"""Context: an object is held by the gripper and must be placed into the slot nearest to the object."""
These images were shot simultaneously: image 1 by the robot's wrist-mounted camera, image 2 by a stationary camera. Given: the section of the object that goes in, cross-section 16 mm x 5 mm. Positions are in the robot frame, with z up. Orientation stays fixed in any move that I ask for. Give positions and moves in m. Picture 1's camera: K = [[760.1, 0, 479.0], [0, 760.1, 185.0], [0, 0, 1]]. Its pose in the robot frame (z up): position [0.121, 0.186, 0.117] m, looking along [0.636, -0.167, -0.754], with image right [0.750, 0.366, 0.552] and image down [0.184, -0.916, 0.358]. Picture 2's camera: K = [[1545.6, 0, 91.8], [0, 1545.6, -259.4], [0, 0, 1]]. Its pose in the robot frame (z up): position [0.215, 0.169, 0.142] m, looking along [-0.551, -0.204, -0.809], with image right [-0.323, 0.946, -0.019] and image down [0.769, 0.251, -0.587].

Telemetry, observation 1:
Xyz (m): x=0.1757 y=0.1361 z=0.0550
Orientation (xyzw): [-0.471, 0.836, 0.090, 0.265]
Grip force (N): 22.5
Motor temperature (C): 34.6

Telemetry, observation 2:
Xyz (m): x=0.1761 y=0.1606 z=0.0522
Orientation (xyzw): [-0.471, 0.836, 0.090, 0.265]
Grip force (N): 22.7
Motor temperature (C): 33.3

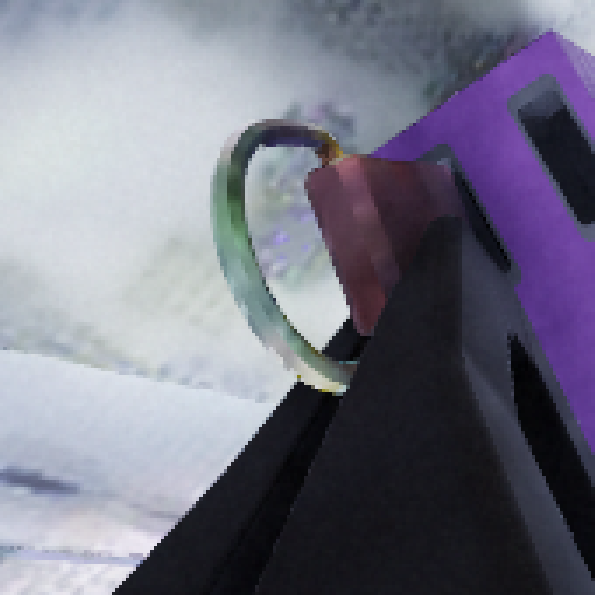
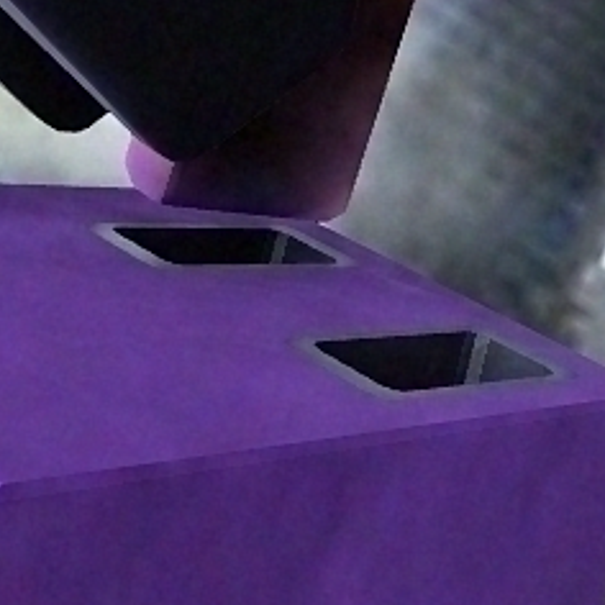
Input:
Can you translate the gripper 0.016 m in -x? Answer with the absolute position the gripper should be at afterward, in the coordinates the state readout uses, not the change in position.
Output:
x=0.1601 y=0.1606 z=0.0522

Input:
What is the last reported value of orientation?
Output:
[-0.471, 0.836, 0.090, 0.265]
